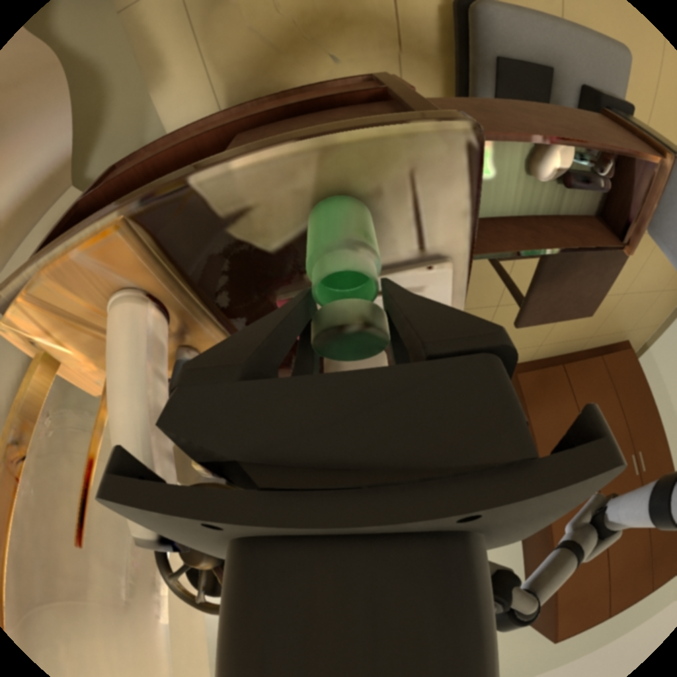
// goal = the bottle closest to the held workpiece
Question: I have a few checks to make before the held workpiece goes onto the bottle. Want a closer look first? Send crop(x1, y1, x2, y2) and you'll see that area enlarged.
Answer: crop(290, 250, 430, 390)
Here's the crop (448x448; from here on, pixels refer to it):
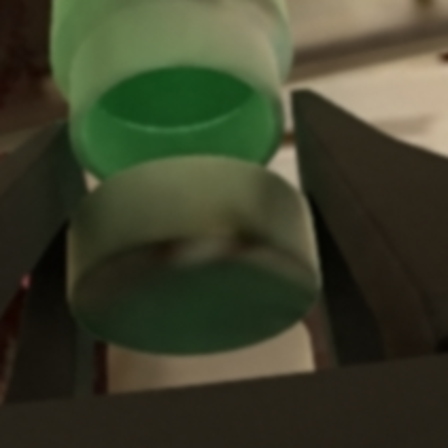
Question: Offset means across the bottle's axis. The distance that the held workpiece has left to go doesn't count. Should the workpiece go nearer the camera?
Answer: Yes
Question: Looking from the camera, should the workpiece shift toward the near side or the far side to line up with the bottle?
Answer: Near side
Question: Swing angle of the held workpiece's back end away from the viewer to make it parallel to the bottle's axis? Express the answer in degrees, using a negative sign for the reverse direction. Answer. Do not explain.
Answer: -4
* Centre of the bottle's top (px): (178, 137)
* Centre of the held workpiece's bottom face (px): (189, 226)
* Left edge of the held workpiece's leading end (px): (69, 234)
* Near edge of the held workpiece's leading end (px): (184, 153)
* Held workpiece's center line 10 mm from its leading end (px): (195, 297)
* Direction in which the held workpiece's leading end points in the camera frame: [-0.04, -0.87, 0.50]
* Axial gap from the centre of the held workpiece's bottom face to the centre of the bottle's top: 3.4 mm
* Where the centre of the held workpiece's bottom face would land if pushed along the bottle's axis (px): (188, 204)
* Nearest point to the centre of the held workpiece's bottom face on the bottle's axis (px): (180, 159)
